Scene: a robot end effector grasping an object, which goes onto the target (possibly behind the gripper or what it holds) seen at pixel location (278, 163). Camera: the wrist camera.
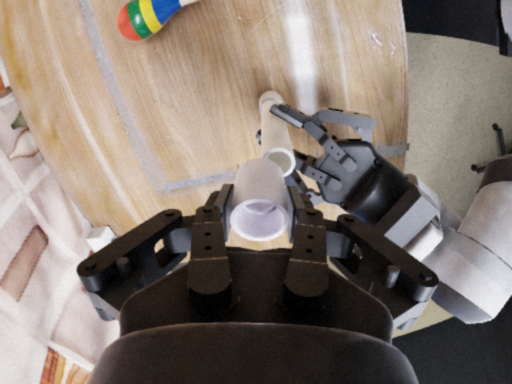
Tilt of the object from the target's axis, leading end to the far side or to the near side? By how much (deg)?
1° to the near side
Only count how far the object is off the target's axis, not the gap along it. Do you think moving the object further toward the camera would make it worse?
No
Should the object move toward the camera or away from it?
toward
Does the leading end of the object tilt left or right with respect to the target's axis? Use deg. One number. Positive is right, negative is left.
0
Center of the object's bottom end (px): (260, 178)
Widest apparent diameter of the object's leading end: 48 px
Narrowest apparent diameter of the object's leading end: 39 px
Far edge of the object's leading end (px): (261, 197)
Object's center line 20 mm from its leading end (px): (259, 196)
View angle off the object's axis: 34°
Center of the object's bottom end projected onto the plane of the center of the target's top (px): (260, 165)
